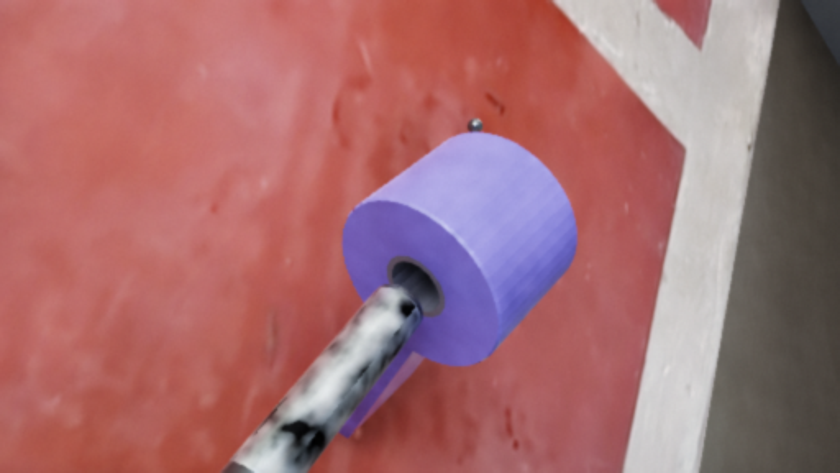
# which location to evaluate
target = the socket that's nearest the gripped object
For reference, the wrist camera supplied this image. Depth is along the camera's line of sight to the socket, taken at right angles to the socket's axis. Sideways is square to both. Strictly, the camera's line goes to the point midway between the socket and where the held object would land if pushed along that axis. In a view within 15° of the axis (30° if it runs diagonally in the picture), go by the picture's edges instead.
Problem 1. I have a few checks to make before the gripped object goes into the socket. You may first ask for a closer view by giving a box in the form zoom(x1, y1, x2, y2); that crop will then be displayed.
zoom(200, 160, 490, 450)
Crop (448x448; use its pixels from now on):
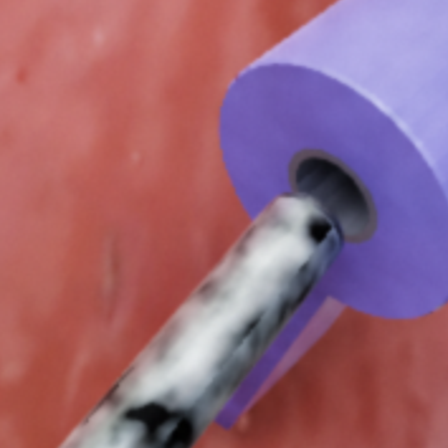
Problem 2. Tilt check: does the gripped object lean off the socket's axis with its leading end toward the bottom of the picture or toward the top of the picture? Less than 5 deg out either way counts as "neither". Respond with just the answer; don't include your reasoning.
Up
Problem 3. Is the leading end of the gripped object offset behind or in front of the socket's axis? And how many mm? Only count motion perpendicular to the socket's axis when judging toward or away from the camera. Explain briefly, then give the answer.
Leading end at [312, 219], socket at [331, 196]
Gap along the axis ≈ 5.0 mm
Pushed straight in, it lands at [340, 194]
Its miss has a component of 8.3 px toward the viewer
Scale that way ≈ 5.19 px/mm
Offset = 8.3 / 5.19 = 1.6 mm
Final answer: In front, 1.6 mm
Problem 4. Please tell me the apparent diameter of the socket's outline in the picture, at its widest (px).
94 px
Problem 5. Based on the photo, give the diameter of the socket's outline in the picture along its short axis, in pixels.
53 px
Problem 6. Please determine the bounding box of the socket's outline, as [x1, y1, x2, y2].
[296, 157, 368, 234]
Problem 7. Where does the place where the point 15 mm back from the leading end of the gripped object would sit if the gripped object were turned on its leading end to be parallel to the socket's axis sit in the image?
[217, 304]
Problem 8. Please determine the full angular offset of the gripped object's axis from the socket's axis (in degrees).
8 deg
